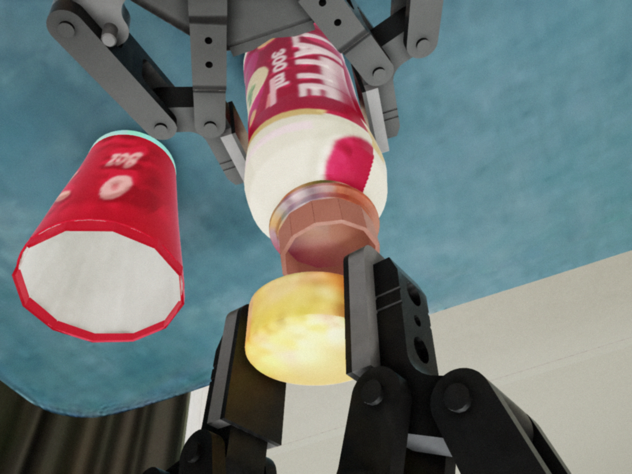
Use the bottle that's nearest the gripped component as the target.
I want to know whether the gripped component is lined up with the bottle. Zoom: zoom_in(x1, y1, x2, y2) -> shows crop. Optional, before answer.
zoom_in(190, 150, 420, 380)
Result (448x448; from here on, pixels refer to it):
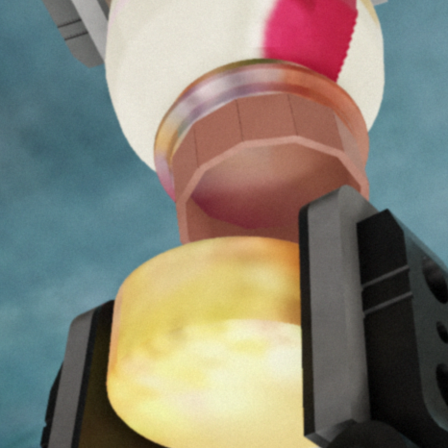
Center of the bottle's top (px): (273, 213)
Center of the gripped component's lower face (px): (243, 307)
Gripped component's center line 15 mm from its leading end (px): (240, 395)
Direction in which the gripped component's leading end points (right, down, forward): [0.02, -0.73, 0.68]
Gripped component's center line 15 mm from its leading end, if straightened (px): (254, 386)
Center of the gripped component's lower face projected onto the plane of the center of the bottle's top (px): (229, 214)

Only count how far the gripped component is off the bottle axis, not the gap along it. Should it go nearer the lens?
No

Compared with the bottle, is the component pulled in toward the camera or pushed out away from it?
Pulled in

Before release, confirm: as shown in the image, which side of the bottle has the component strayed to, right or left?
Left

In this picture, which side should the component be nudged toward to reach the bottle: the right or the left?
It should be nudged toward the right.

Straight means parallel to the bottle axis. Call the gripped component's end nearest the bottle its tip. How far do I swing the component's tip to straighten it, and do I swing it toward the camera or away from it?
7°, away from the camera

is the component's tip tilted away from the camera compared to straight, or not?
no
